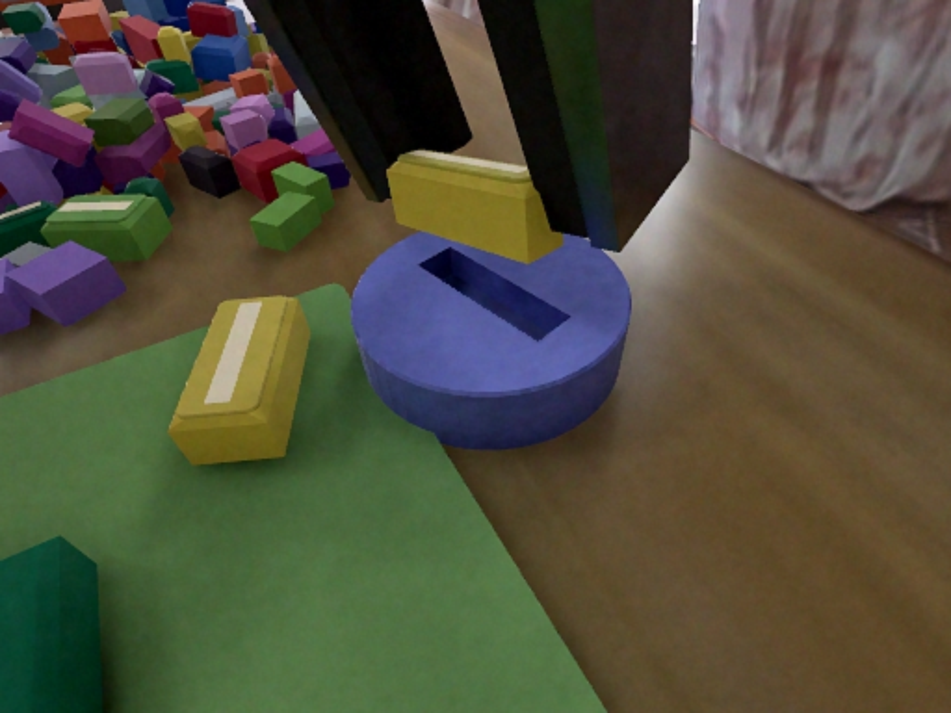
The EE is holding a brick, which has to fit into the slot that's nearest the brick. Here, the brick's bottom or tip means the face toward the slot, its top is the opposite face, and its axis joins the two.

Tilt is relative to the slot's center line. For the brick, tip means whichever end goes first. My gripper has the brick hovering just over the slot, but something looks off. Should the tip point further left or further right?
Further left.
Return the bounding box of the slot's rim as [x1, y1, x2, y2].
[417, 246, 571, 341]
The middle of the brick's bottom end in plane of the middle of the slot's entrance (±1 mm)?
No
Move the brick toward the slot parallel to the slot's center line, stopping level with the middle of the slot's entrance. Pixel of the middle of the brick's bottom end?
(476, 305)
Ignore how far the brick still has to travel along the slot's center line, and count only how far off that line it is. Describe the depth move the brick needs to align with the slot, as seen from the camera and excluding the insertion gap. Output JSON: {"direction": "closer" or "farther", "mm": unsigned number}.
{"direction": "farther", "mm": 5}
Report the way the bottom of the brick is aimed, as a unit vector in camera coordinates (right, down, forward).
[0.11, 0.82, 0.56]
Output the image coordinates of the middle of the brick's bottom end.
(472, 233)
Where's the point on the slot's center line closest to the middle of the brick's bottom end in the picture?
(486, 217)
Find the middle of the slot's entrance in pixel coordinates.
(489, 289)
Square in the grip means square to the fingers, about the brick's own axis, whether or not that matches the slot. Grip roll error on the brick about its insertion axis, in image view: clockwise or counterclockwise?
clockwise
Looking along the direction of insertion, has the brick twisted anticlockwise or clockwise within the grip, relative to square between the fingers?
clockwise
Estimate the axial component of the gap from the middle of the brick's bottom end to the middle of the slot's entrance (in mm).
16 mm
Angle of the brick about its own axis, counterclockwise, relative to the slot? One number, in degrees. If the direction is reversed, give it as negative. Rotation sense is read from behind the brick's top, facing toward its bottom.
1
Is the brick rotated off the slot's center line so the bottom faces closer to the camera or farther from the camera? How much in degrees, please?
Closer, 11 degrees
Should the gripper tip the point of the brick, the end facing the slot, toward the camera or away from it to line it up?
Away from it
